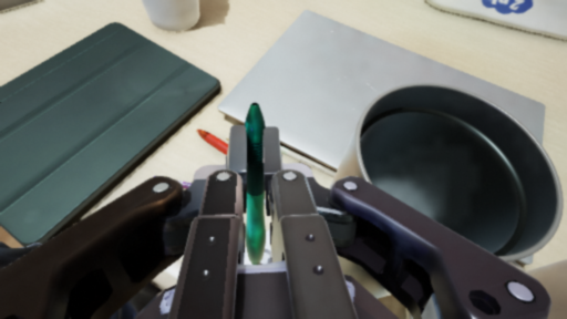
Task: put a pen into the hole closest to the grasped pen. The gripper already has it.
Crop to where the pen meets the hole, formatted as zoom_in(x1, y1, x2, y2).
zoom_in(200, 199, 320, 319)
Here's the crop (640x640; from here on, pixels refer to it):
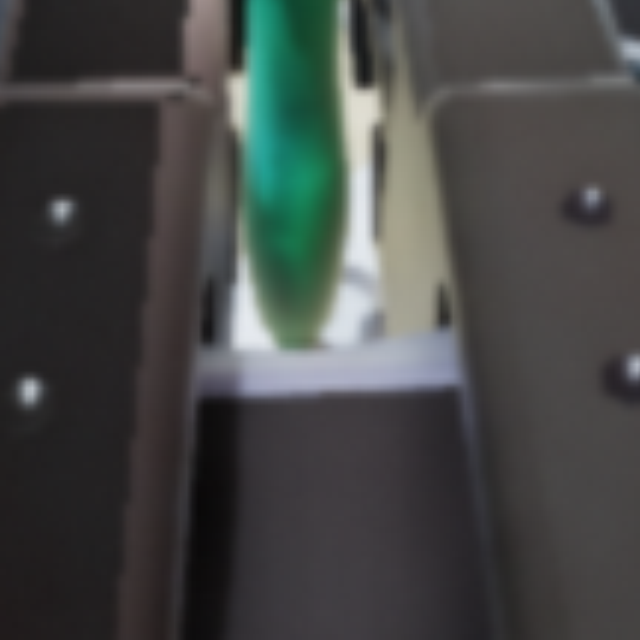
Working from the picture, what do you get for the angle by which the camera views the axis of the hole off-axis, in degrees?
13
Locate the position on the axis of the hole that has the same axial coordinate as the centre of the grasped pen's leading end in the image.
x=345, y=270
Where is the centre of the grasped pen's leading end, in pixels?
x=296, y=335
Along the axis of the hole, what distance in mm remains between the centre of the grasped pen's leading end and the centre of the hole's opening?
Unclear from nearly end-on: roughly 9 to 36 mm. A look from the side would settle it.
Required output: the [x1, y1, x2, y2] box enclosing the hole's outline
[301, 263, 382, 345]
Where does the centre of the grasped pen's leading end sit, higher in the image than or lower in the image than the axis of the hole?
lower
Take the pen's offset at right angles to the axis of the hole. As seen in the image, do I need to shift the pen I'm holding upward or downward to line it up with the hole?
upward
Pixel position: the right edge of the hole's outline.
x=382, y=304
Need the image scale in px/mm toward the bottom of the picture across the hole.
6.6
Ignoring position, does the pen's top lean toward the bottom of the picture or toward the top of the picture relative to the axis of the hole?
up
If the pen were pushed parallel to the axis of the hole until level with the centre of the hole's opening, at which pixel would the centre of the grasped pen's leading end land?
x=295, y=364
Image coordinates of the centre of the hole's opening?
x=342, y=304
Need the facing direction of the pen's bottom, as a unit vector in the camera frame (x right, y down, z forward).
[-0.06, 0.70, 0.71]
